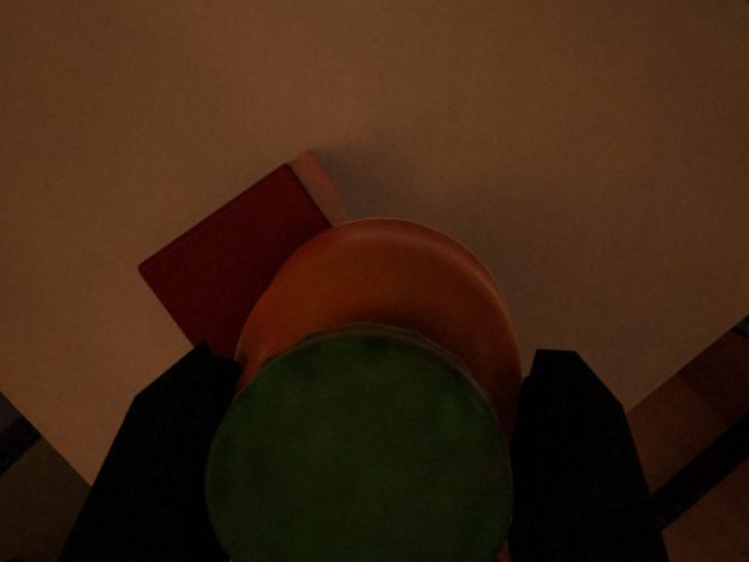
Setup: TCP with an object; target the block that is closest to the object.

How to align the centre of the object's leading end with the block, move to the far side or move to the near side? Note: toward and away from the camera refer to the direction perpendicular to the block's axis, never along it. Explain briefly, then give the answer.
Leading end at [384, 338], block at [324, 377]
Gap along the axis ≈ 3.5 mm
Pushed straight on, it lands at [385, 331]
Its miss has a component of 58.6 px to the near side
Scale that way ≈ 6.31 px/mm
Offset = 58.6 / 6.31 = 9.3 mm
Answer: far side
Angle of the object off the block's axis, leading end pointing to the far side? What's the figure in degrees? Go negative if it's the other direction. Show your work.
Leading end at [384, 338]
30 mm back along its center line: [369, 435]
If it were straight, that would be at [374, 415]
The difference has a component of 21.6 px to the far side
At about 8.29 px/mm, that's 21.6 / 8.29 = 2.6 mm
Its back end leans asin(2.6 / 30) = 5° that way, so its leading end points to the near side
Answer: -5
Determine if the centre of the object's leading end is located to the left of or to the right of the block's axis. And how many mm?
right, 7.5 mm
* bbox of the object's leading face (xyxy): [261, 216, 511, 450]
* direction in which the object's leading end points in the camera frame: [0.09, -0.26, 0.96]
